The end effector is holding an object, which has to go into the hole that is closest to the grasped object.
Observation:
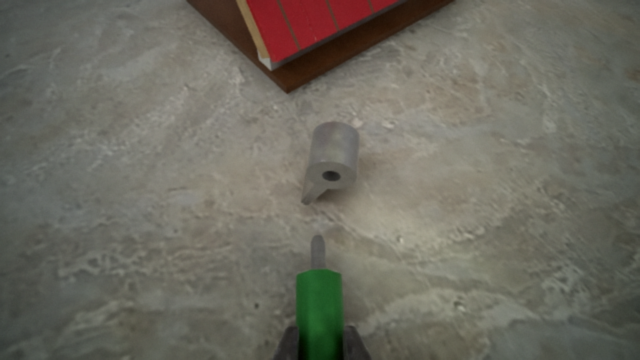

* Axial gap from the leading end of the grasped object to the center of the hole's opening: 24.3 mm
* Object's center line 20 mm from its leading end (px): (319, 297)
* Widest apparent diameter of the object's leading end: 12 px
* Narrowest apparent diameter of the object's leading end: 5 px
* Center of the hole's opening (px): (331, 176)
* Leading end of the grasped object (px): (317, 236)
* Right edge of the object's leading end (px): (323, 236)
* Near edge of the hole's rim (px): (332, 171)
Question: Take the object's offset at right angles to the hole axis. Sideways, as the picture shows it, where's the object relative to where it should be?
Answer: Too far left
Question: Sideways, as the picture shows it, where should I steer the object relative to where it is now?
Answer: Further right
